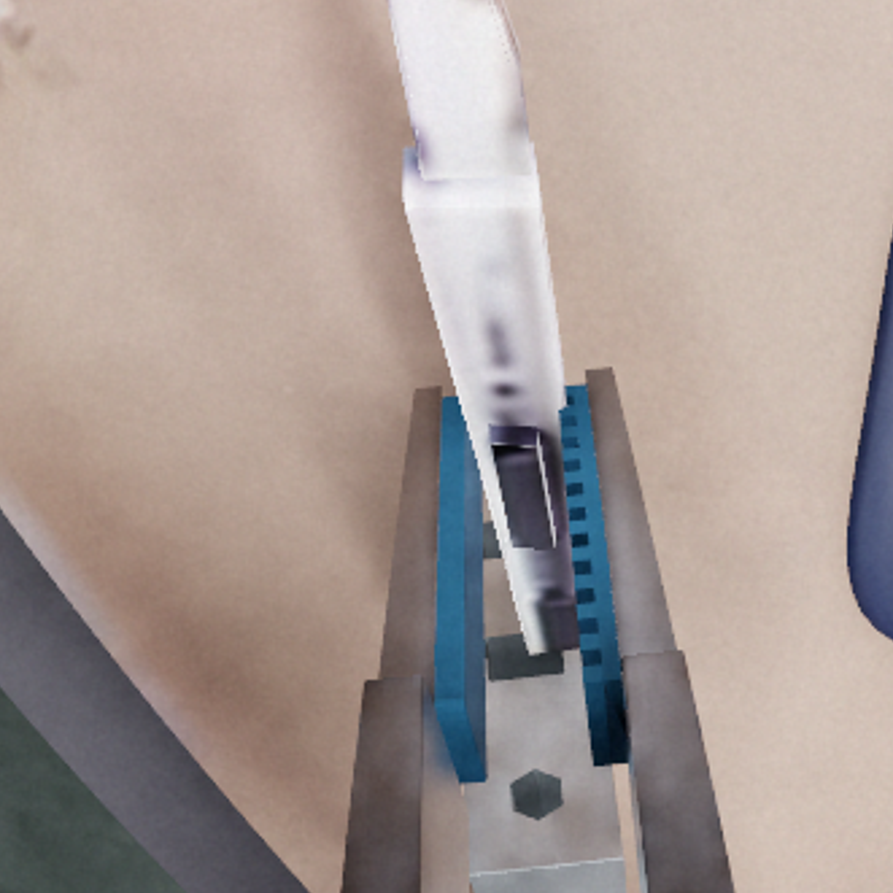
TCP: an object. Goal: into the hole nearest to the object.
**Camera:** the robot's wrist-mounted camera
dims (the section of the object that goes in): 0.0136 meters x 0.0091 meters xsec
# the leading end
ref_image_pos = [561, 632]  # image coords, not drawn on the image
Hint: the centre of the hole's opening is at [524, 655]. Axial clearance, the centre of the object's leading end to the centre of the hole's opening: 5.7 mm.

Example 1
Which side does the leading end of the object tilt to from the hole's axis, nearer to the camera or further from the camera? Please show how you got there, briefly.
If it were straight, the object would be seen about 36° from end-on
It's seen about 21° from end-on
Its rear end leans 36 - 21 = 15° nearer to the camera, so its leading end points further from the camera
=> Further

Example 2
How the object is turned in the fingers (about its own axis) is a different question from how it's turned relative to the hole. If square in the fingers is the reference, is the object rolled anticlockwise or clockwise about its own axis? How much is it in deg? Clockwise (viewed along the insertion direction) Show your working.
Across its leading end, its midline runs from [527, 636] to [594, 629]
Square in the fingers, that would run from [527, 636] to [594, 629]
So it's rolled about 0°
=> 0°
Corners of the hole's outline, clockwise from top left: [485, 637], [560, 628], [565, 673], [488, 682]
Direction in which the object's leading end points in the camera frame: [0.07, 0.37, 0.93]
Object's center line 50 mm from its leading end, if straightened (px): [536, 454]
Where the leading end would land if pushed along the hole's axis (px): [563, 648]
